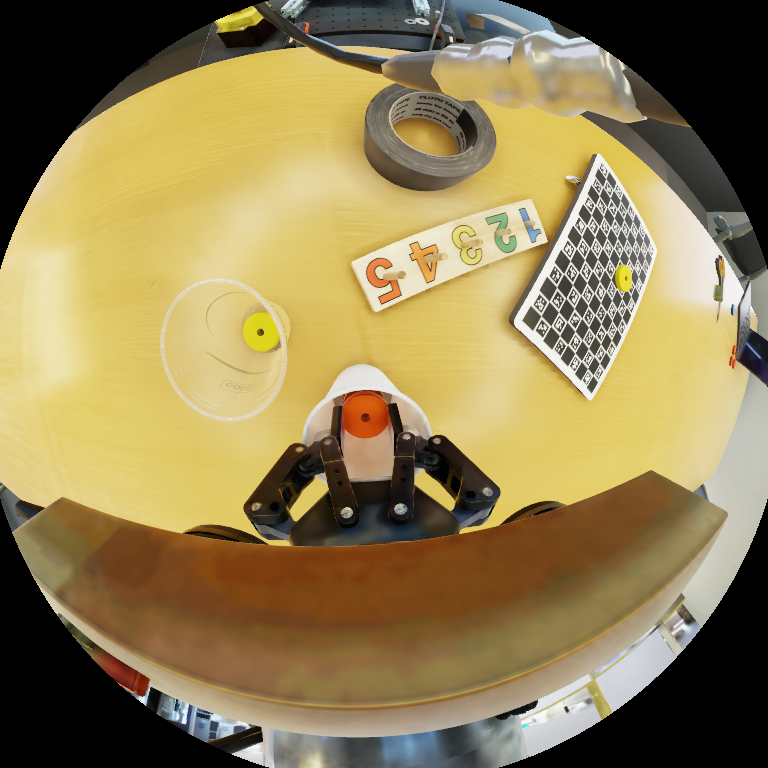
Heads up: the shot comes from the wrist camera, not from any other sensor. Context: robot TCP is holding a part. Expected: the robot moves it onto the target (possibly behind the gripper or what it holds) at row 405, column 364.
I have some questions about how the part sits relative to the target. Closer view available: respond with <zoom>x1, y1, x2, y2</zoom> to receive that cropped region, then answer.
<zoom>310, 340, 410, 440</zoom>
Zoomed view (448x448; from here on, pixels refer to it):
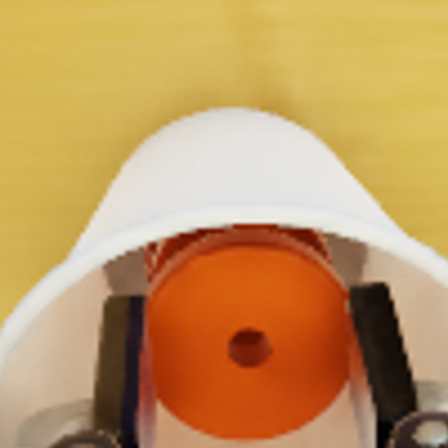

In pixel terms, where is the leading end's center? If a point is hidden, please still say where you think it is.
x=246, y=326

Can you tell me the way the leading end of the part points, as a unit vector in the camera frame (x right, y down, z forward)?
[-0.13, -0.31, 0.94]

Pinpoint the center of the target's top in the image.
x=243, y=293

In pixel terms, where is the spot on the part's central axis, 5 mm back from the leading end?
x=247, y=338

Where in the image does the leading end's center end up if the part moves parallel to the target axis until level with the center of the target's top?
x=238, y=262

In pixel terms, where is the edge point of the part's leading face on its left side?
x=140, y=339

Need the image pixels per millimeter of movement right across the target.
4.9

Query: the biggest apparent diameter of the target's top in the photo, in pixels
184

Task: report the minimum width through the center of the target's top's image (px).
169

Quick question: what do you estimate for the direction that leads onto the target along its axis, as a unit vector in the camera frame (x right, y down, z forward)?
[-0.11, -0.32, 0.94]

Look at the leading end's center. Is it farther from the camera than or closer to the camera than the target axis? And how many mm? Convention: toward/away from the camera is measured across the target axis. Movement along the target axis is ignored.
6.9 mm closer

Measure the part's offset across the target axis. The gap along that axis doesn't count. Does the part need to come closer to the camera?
No.
